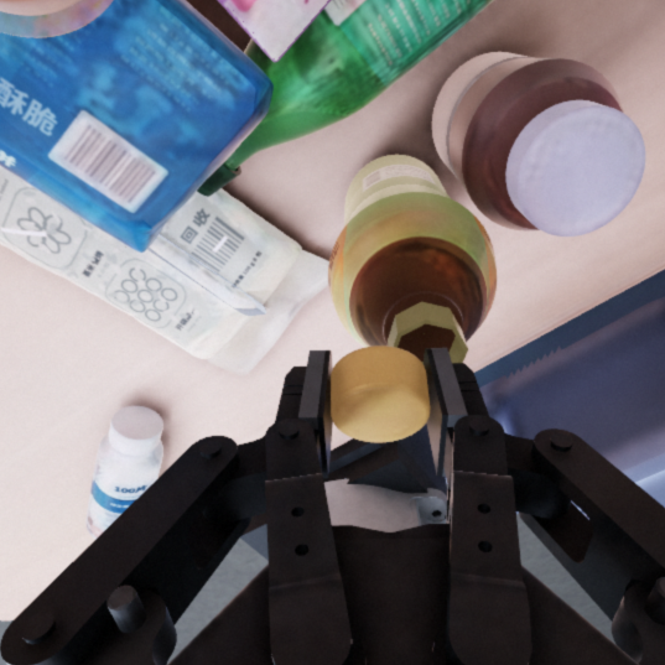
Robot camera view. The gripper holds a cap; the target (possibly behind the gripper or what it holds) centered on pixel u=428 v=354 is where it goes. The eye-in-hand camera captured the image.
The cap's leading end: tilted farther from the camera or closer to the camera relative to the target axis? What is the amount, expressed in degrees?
16.3 deg closer

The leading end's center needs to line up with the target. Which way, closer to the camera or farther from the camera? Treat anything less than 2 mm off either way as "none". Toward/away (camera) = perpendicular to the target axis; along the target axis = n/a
Closer

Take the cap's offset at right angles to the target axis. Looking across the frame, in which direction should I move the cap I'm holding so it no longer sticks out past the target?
To the right.

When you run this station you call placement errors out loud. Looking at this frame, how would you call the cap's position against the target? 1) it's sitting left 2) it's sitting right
1

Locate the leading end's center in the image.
(378, 376)

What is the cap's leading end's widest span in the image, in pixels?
96

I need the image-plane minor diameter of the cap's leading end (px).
62

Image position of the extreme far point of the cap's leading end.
(383, 404)

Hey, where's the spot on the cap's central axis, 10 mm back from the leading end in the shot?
(379, 401)

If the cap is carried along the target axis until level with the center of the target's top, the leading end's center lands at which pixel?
(377, 368)
